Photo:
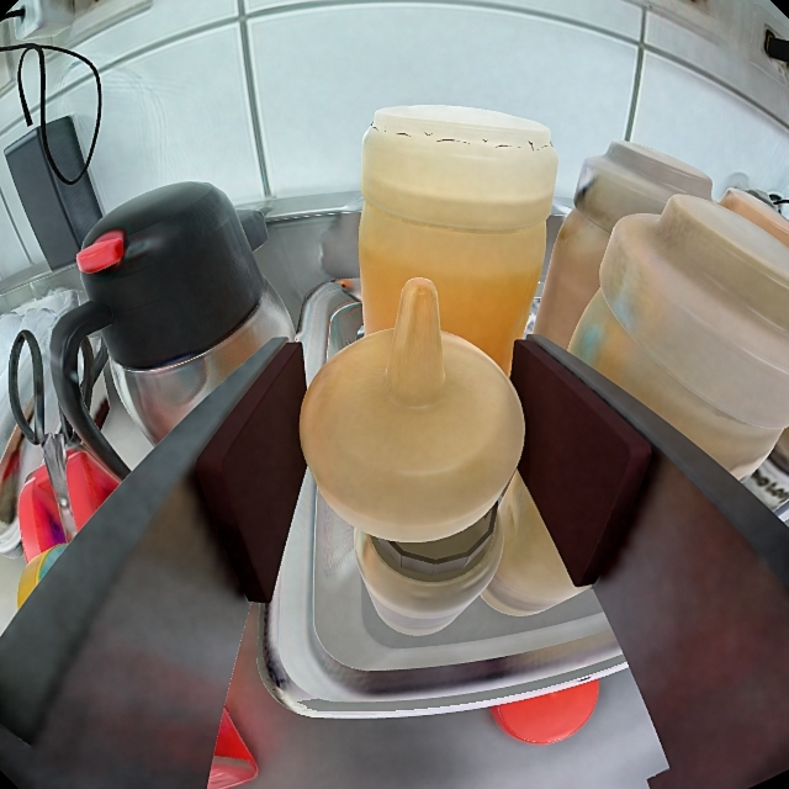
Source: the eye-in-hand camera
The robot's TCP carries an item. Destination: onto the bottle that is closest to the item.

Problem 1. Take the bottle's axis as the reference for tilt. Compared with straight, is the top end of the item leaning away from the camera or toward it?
Toward

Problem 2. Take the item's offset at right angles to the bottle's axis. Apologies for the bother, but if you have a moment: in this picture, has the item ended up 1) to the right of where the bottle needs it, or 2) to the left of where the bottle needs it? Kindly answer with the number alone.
2

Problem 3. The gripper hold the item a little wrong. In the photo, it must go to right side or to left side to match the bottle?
Right side

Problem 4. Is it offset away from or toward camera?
Toward
